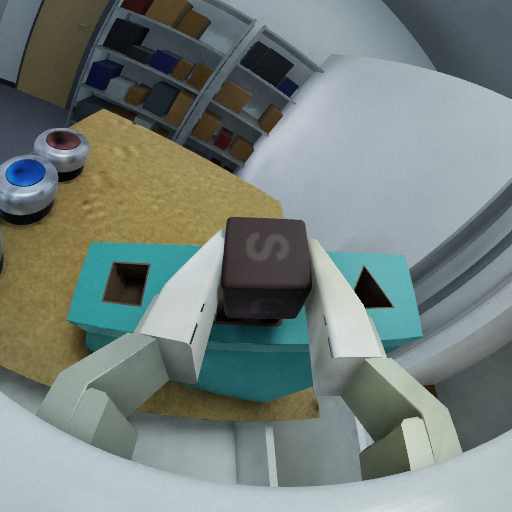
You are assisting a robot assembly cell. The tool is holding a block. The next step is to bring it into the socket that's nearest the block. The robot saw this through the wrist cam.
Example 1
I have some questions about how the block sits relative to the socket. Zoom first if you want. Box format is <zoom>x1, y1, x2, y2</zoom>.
<zoom>170, 230, 330, 390</zoom>
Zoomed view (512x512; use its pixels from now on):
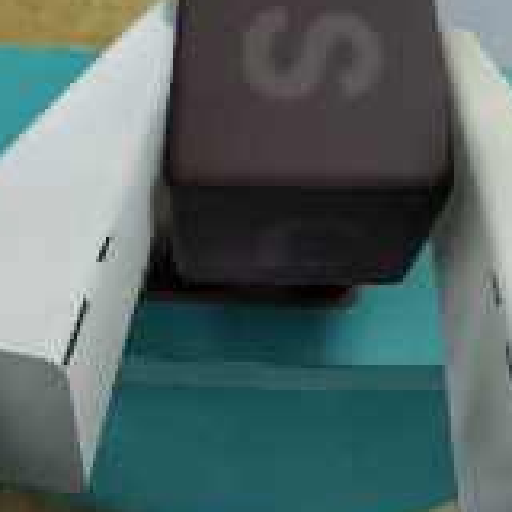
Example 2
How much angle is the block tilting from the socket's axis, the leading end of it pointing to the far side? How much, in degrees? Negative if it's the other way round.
-3
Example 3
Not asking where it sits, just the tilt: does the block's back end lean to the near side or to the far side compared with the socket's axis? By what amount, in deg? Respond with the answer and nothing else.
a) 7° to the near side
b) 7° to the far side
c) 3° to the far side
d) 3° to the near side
c
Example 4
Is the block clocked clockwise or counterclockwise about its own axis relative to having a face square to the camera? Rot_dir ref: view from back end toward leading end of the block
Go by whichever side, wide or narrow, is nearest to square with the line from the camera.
Counterclockwise
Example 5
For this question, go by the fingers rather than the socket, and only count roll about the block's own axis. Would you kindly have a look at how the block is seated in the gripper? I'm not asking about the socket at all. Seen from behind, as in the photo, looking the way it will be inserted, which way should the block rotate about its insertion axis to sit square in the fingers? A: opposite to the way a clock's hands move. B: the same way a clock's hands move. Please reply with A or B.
B
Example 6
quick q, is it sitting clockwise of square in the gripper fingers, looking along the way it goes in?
no
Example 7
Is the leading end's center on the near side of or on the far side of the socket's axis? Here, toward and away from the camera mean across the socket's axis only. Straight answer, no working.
Near side
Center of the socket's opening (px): (244, 194)
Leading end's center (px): (292, 185)
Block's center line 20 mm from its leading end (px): (303, 113)
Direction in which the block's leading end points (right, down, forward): [-0.05, 0.56, 0.83]
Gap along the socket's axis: 11.6 mm
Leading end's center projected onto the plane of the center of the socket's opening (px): (288, 213)
